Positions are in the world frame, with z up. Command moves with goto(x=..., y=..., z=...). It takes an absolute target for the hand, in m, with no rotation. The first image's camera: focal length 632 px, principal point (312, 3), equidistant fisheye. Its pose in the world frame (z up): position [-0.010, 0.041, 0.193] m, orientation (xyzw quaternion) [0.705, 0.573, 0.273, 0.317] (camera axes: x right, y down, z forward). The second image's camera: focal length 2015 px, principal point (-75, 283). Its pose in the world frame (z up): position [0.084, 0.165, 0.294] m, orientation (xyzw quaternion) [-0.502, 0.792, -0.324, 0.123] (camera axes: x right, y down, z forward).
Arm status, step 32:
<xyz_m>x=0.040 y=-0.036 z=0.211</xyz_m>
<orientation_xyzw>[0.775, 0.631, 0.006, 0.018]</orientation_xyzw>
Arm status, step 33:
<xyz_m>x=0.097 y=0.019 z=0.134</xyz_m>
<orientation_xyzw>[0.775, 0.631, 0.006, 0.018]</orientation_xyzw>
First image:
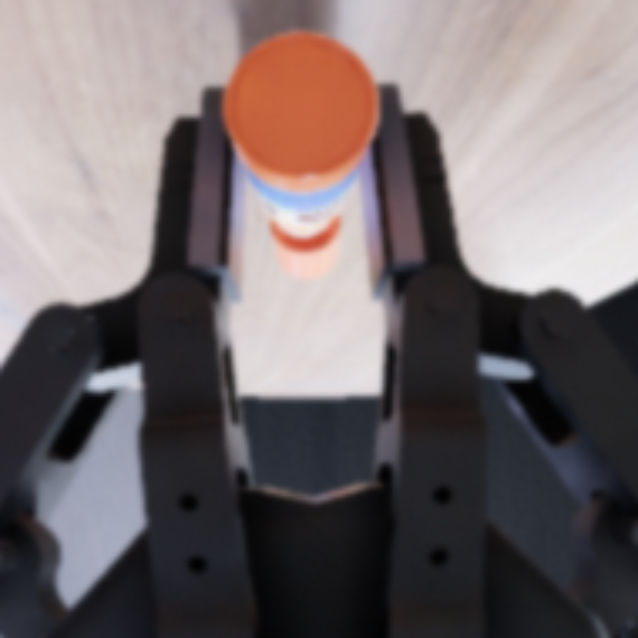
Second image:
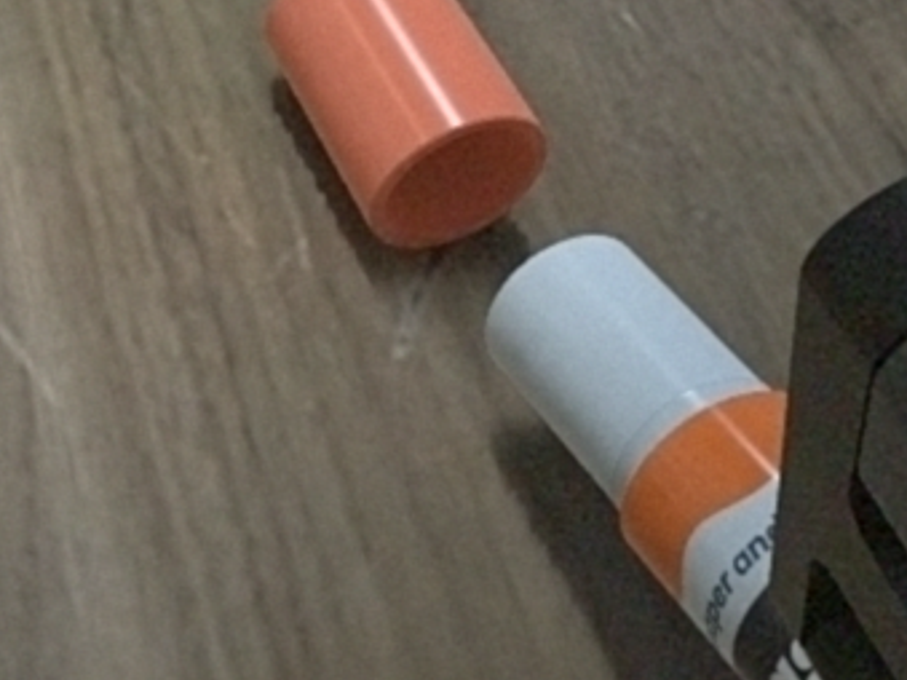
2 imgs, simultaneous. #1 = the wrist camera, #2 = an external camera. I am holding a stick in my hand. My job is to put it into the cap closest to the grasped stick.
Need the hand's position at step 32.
x=0.040 y=-0.036 z=0.211

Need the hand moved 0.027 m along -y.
goto(x=0.097, y=-0.008, z=0.134)
